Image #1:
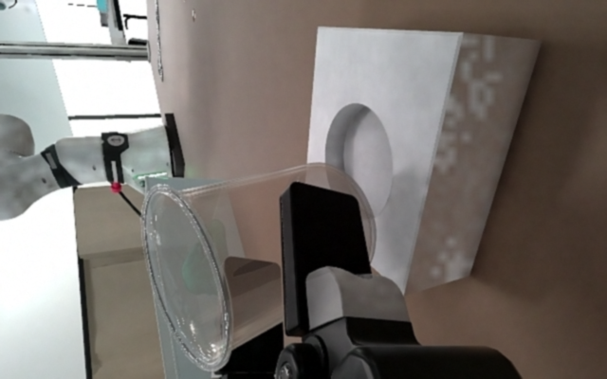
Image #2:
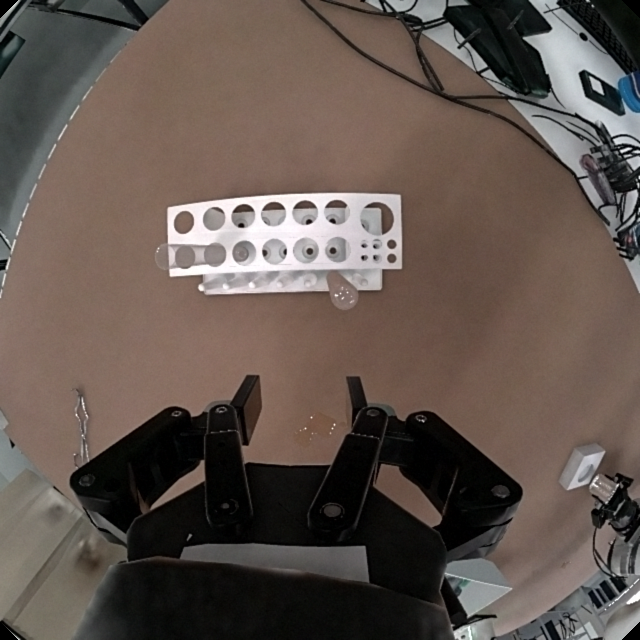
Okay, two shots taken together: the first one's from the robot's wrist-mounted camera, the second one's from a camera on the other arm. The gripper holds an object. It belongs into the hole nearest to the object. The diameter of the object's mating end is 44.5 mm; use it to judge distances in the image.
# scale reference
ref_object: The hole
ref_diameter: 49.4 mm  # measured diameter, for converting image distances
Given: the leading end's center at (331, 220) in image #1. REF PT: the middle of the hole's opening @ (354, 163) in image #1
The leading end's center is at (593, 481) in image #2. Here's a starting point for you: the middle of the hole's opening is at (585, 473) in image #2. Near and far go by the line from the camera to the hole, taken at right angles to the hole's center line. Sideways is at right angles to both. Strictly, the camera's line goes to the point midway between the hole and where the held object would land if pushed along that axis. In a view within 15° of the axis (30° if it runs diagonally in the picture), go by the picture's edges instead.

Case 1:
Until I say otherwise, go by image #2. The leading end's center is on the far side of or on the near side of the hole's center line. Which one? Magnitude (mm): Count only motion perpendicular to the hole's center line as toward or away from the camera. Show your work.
Image #2: leading end at (593, 481), hole at (585, 473)
Image #1: leading end at (331, 220), hole at (354, 163)
Let g be the gap along the axis, d the offset away from image #2's camera, and s the offset downward in image #2
s ≈ 0.8 mm
In image #2 it looks 29.7 mm out along the axis: 0.9 g + 0.43 d = 29.7
In image #1 it looks 20.0 mm across the axis (down is positive): 0.8 d + 0.6 s = 20.0
Solving: g = 21.3 mm, d = 24.4 mm
=> far side, 24.4 mm

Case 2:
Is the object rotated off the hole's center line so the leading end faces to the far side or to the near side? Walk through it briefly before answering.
If it were straight, the object would be seen about 67° from end-on
It's seen about 80° from end-on
Its back end leans 80 - 67 = 13° to the far side, so its leading end points to the near side
=> near side

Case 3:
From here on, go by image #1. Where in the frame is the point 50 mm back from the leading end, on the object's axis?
(206, 267)

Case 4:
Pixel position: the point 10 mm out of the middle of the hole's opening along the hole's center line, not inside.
(333, 165)

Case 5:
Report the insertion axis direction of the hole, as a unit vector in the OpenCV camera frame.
[0.90, -0.12, 0.43]

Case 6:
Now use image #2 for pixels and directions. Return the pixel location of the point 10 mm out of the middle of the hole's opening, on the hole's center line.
(588, 475)

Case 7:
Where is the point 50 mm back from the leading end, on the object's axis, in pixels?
(609, 492)

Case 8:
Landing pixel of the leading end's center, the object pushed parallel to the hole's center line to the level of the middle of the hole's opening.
(588, 476)

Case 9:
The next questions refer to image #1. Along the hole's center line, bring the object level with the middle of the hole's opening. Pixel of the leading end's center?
(378, 212)

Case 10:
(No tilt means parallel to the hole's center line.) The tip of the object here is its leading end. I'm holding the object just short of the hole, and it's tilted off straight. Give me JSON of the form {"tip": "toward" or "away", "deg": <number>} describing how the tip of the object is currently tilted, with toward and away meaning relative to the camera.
{"tip": "away", "deg": 15}

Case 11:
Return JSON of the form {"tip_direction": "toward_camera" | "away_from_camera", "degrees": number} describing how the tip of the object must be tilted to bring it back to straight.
{"tip_direction": "toward_camera", "degrees": 15}
